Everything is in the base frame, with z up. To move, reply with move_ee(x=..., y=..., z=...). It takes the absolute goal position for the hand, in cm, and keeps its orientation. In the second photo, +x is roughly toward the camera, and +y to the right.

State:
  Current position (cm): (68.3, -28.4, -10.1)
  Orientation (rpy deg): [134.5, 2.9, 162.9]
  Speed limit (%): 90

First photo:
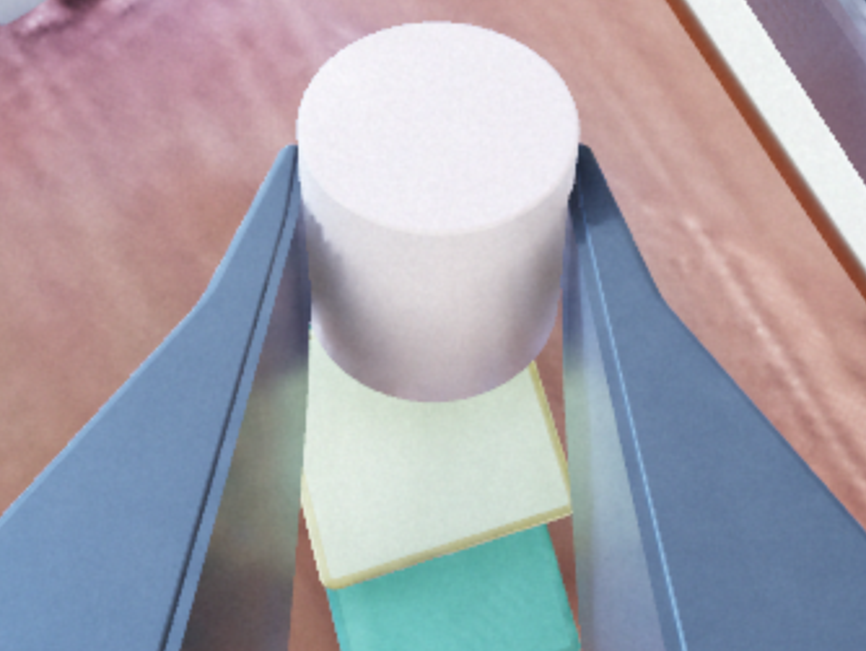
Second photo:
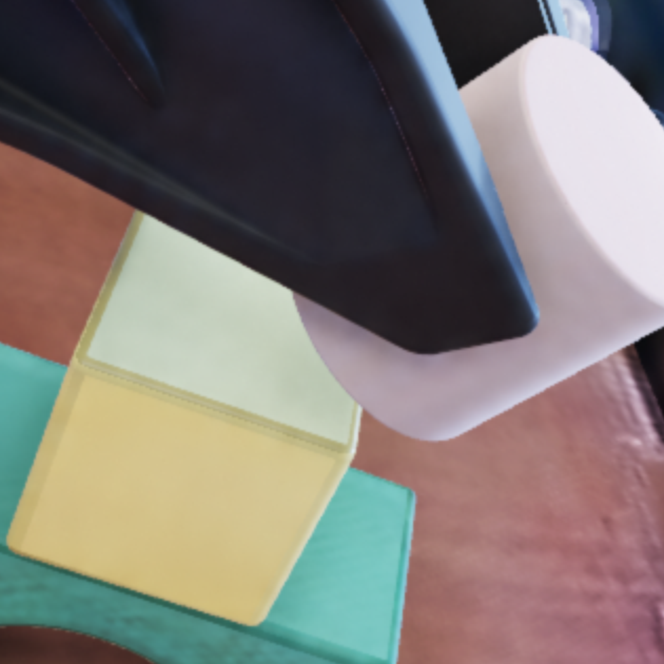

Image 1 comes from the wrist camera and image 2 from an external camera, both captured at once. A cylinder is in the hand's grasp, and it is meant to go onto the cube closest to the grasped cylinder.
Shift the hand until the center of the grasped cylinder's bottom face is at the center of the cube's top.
move_ee(x=67.8, y=-29.7, z=-11.2)

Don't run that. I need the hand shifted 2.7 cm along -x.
move_ee(x=65.6, y=-28.4, z=-10.1)
